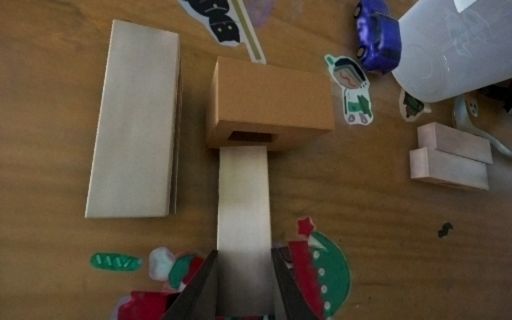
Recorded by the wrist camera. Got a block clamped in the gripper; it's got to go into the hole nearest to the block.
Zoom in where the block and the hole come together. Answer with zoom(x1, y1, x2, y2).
zoom(140, 50, 410, 320)
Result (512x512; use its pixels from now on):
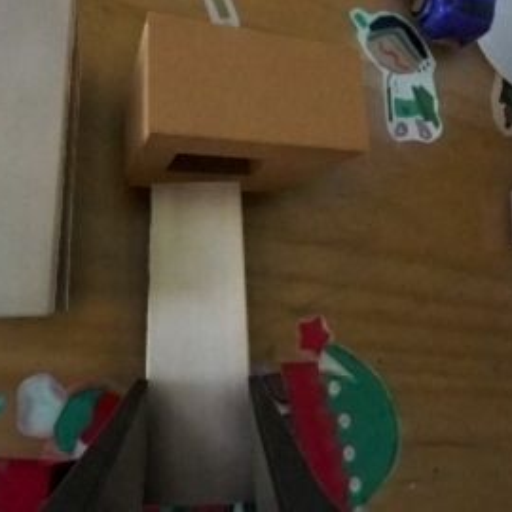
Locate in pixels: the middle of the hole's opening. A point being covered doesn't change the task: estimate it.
(217, 165)
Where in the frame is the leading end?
(196, 191)
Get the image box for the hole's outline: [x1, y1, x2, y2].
[164, 152, 272, 175]
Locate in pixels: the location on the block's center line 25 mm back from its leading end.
(197, 276)
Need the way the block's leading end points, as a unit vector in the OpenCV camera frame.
[-0.03, -0.94, 0.34]
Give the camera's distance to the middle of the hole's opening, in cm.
11.2 cm
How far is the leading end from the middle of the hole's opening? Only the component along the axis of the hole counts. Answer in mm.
5.0 mm
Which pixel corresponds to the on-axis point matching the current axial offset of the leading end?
(217, 183)
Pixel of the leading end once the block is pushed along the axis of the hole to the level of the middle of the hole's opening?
(196, 174)
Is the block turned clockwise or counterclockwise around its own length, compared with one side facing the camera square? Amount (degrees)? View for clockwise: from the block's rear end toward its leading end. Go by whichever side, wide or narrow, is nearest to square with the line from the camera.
Counterclockwise, 1°
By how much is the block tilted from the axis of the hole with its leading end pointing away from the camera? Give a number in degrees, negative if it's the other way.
9
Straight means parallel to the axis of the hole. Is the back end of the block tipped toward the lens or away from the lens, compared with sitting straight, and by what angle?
Toward the lens, 9°
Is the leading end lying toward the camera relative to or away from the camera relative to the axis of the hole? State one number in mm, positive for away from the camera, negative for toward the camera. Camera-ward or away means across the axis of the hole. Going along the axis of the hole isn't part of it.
8.5
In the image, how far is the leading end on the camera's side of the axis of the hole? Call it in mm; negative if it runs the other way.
-8.5
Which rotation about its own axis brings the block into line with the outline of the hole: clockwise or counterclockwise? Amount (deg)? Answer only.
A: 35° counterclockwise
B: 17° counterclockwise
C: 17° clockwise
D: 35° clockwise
C
